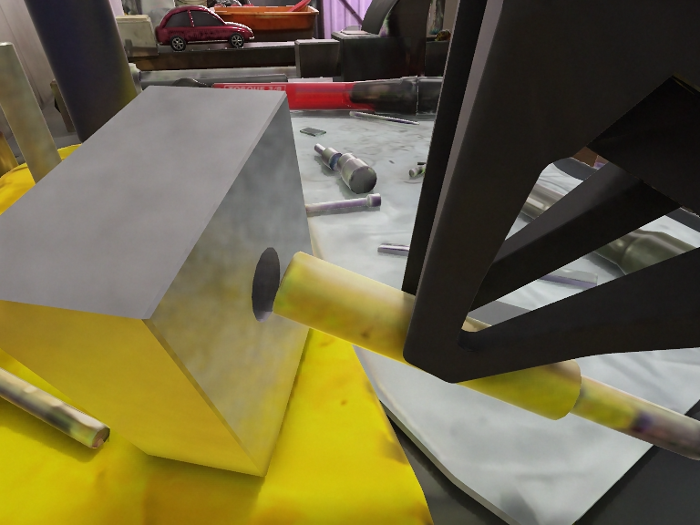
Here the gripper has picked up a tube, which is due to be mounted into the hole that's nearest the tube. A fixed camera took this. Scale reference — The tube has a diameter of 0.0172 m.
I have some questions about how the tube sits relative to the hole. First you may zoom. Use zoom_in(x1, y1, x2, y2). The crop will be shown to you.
zoom_in(200, 180, 400, 380)
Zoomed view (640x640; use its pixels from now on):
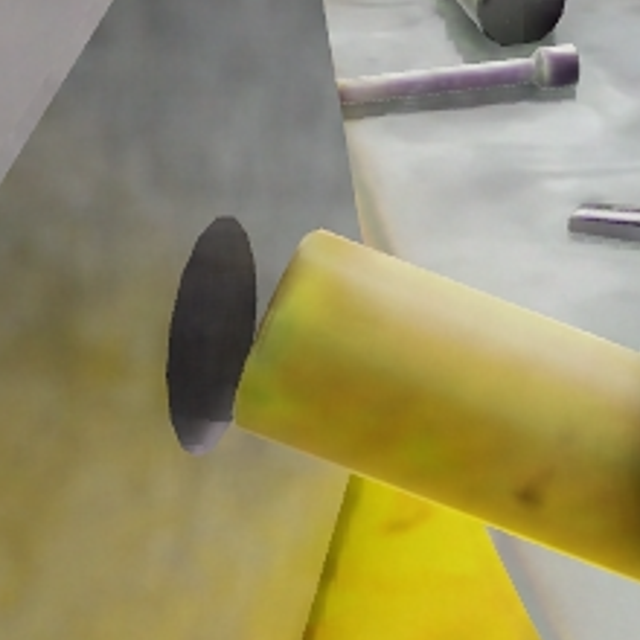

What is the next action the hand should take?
Swing the tube's tail end 14.4 deg up in the image and 11.1 deg closer to the camera, pivoting on its leading end. Move the tube 1.3 mm down in the image and 1.7 mm closer to the camera. Then guide it straight in.

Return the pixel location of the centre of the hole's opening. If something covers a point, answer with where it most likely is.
[215, 335]

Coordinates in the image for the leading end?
[272, 325]

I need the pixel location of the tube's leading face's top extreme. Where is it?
[312, 225]

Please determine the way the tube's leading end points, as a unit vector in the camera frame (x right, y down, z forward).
[-0.93, -0.36, -0.02]

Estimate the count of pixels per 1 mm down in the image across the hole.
12.5

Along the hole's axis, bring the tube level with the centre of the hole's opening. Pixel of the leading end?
[225, 319]
